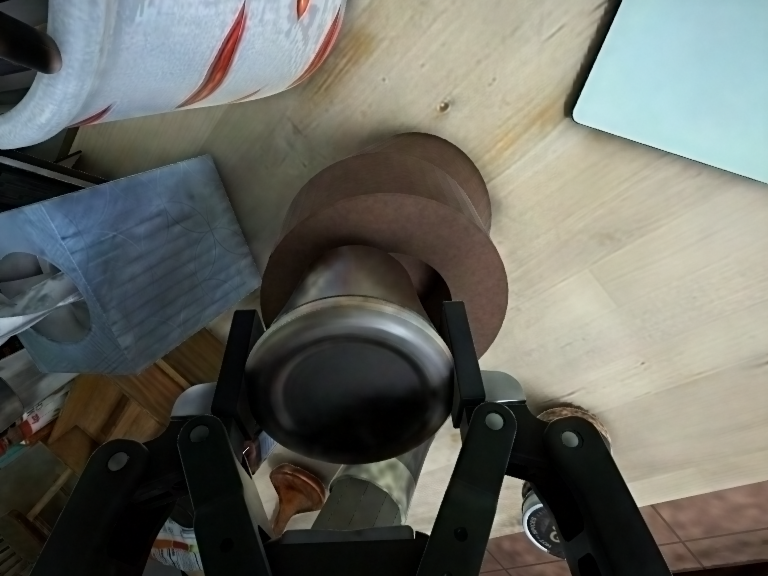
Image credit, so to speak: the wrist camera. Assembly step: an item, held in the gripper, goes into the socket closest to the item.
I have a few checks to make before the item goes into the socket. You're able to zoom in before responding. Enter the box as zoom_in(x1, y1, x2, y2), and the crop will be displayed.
zoom_in(180, 120, 610, 550)
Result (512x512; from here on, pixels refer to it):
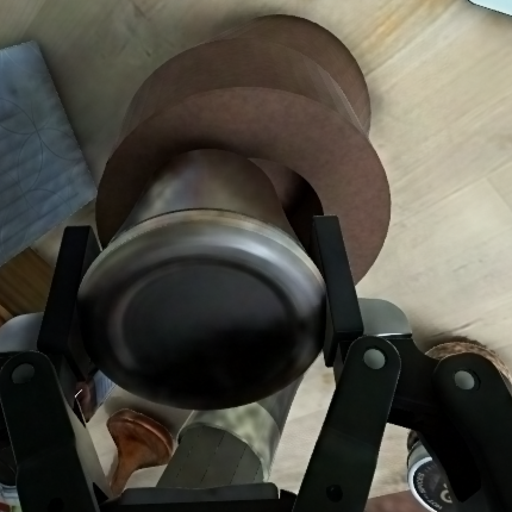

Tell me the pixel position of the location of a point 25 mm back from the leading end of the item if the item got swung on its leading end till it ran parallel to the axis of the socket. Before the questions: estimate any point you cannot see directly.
x=208, y=254

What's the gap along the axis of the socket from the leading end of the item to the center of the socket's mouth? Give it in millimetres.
12.2 mm

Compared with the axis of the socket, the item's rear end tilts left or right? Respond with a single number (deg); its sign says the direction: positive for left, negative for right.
0

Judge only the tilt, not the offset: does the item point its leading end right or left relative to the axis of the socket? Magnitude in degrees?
0°

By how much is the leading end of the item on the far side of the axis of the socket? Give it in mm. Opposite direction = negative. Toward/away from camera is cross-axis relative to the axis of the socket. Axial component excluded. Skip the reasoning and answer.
-16.8

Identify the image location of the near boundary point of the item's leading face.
x=207, y=146

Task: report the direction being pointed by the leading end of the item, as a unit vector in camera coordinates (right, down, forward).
[-0.03, -0.50, 0.87]

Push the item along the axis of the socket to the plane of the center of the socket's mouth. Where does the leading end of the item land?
x=210, y=192

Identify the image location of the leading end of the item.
x=209, y=210

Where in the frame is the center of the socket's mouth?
x=244, y=228

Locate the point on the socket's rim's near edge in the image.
x=244, y=157

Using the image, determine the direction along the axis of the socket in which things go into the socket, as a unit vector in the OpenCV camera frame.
[-0.04, -0.54, 0.84]

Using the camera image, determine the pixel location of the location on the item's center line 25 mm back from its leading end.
x=208, y=251

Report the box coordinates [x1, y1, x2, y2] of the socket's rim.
[164, 158, 324, 287]

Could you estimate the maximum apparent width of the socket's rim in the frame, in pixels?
160

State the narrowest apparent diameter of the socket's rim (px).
129

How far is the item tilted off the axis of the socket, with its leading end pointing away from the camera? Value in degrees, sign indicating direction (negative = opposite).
3

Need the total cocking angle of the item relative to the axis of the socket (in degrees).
3
